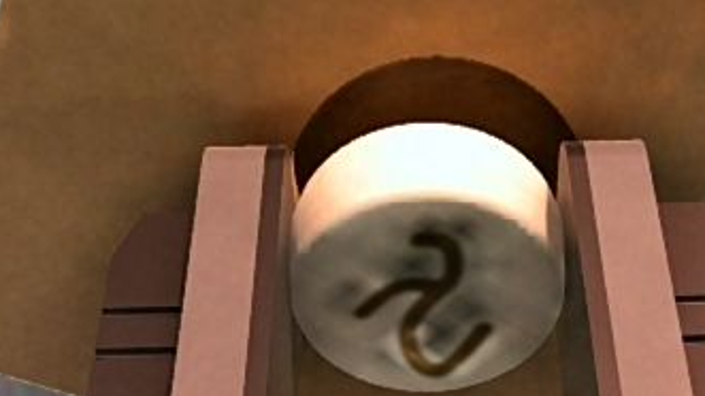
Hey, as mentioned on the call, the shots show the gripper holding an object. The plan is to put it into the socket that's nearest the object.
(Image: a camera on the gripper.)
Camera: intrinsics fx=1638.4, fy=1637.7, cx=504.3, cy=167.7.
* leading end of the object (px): (426, 223)
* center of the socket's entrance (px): (437, 193)
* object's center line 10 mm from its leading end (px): (428, 299)
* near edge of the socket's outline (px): (440, 56)
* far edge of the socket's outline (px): (435, 320)
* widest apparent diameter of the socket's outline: 299 px
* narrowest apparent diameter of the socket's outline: 262 px
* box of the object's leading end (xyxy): [294, 117, 557, 319]
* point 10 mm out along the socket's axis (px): (436, 249)
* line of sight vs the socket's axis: 28 degrees
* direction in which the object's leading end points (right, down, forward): [-0.05, -0.61, 0.79]
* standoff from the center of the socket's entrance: 2.8 mm
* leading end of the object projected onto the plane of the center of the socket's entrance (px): (427, 208)
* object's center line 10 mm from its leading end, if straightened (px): (425, 282)
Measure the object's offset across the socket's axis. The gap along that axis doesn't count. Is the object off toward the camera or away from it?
away
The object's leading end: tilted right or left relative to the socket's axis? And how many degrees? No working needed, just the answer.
left, 1 degree
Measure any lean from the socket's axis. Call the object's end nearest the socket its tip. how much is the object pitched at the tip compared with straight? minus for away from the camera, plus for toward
+10°
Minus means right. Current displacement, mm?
0.9 mm
